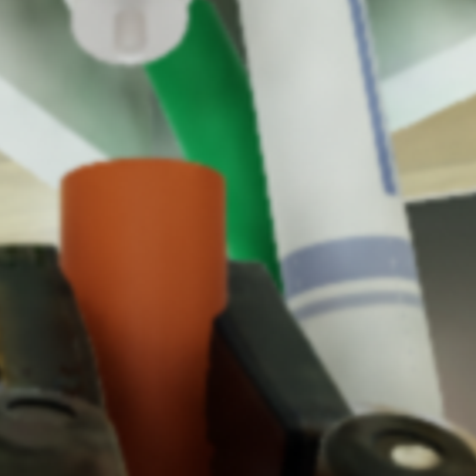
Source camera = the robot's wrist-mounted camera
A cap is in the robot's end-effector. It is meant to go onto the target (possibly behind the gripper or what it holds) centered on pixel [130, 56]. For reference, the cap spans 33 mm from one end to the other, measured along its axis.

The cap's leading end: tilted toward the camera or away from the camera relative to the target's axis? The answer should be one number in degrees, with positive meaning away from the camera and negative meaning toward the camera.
-21

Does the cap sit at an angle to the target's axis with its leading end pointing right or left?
Right

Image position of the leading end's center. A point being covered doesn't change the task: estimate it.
(141, 180)

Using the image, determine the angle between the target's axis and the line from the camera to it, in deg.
49°

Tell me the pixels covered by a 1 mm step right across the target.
9.9

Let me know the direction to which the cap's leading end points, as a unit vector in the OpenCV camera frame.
[0.04, -0.97, 0.26]

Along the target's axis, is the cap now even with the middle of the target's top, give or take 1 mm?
No

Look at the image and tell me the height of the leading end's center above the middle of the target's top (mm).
15.8 mm

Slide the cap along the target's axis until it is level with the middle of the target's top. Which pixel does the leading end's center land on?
(133, 58)

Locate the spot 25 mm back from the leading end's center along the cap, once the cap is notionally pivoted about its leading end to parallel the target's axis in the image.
(157, 405)
